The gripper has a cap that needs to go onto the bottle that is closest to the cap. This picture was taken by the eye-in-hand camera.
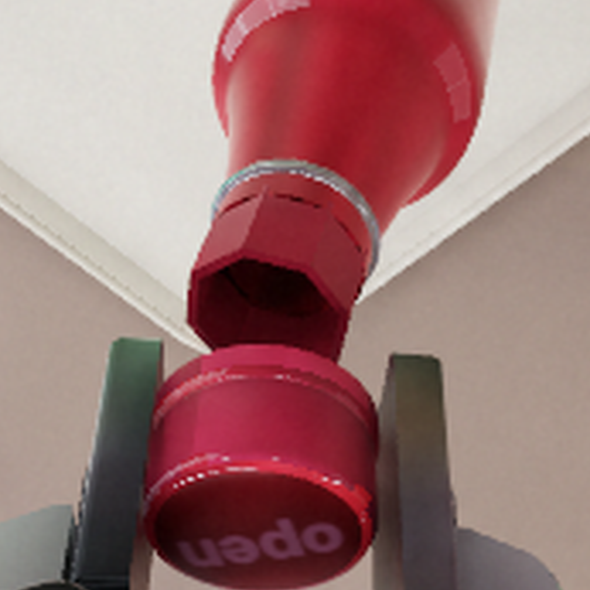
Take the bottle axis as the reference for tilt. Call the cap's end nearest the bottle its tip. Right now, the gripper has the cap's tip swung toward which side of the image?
Left
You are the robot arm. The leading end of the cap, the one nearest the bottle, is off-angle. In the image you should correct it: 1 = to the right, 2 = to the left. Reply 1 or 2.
1
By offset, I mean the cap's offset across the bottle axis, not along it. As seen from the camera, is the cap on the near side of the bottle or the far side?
far
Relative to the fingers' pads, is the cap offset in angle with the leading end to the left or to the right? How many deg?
0°
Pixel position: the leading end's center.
(265, 426)
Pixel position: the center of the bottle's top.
(266, 319)
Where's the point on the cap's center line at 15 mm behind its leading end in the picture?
(259, 520)
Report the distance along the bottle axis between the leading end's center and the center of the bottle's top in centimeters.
1.70 cm
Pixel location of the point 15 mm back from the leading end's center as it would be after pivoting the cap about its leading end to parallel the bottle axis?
(236, 517)
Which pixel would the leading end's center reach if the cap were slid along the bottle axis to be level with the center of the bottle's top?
(293, 338)
